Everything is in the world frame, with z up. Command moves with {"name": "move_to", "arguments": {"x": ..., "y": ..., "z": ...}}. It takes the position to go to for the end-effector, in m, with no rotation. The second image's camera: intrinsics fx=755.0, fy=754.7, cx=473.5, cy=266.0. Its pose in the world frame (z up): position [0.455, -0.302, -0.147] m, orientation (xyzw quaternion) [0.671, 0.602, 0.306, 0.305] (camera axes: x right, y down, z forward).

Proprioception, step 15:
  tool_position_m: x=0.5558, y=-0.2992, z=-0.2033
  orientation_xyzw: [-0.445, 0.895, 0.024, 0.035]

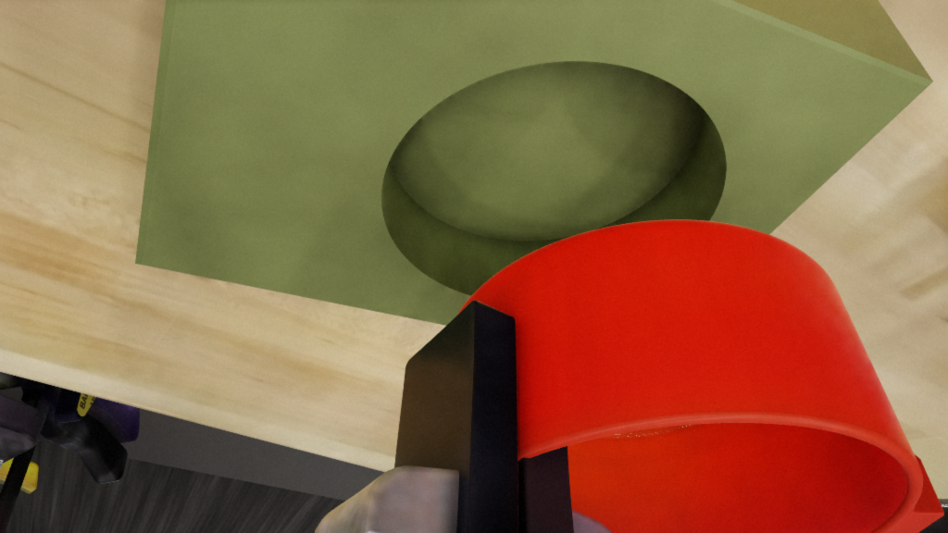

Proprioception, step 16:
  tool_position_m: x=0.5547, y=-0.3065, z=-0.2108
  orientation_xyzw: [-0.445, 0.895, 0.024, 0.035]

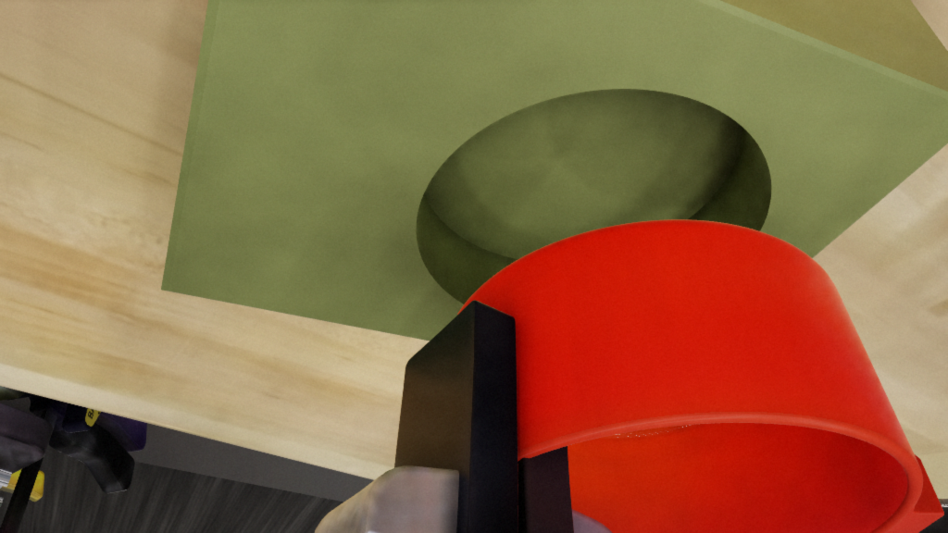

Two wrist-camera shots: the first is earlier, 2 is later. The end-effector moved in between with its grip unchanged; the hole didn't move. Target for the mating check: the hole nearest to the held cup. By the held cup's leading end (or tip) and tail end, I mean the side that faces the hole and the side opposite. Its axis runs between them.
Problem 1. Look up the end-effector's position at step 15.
x=0.5558, y=-0.2992, z=-0.2033

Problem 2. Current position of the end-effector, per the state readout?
x=0.5547, y=-0.3065, z=-0.2108
